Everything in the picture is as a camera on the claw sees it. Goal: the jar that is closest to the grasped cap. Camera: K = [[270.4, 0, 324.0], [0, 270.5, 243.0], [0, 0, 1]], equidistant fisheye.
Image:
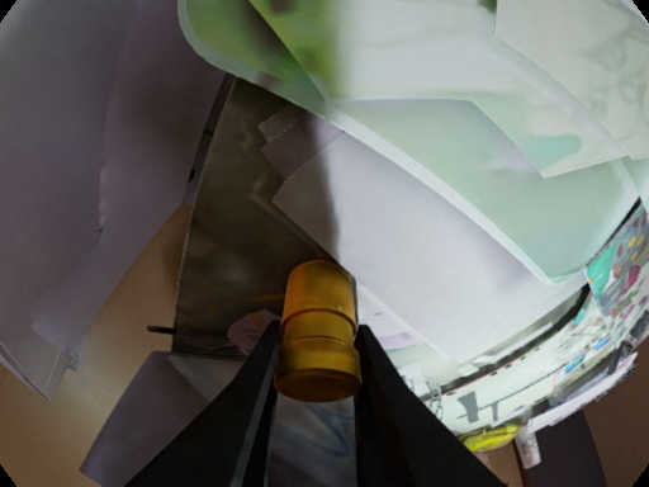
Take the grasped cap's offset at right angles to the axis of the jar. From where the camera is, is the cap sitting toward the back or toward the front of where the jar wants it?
back

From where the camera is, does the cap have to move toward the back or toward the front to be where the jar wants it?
front
